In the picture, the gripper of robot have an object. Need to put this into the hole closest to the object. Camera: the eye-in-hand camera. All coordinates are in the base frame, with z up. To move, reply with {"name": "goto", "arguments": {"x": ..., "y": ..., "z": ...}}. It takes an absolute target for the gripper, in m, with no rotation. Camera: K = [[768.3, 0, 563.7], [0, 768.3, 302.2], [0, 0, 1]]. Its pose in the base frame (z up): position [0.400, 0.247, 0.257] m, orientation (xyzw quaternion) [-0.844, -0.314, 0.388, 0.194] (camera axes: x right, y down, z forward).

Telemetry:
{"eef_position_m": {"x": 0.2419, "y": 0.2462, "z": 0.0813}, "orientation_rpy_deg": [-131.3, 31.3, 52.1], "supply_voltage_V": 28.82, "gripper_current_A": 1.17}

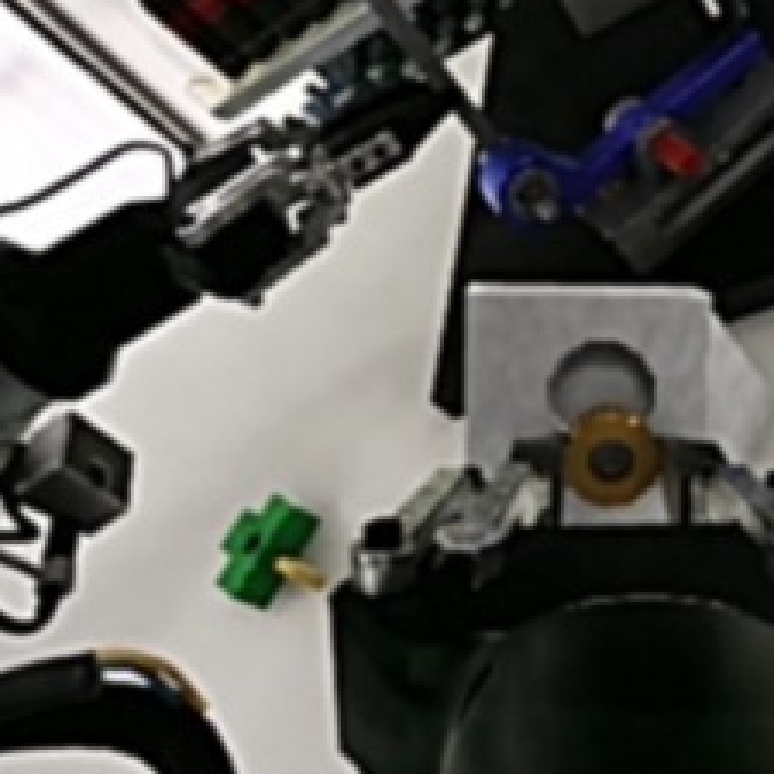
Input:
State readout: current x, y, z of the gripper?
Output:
{"x": 0.2419, "y": 0.2462, "z": 0.0813}
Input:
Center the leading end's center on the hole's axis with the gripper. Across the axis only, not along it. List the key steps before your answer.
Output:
Now at {"x": 0.2419, "y": 0.2462, "z": 0.0813}
Move by {"x": -0.0050, "y": 0.0098, "z": 0.0111}
x: 0.2419 - 0.0050 = 0.2369
y: 0.2462 + 0.0098 = 0.2560
z: 0.0813 + 0.0111 = 0.0924
Answer: {"name": "goto", "arguments": {"x": 0.2369, "y": 0.2560, "z": 0.0924}}
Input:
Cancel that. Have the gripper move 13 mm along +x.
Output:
{"name": "goto", "arguments": {"x": 0.2549, "y": 0.2462, "z": 0.0813}}
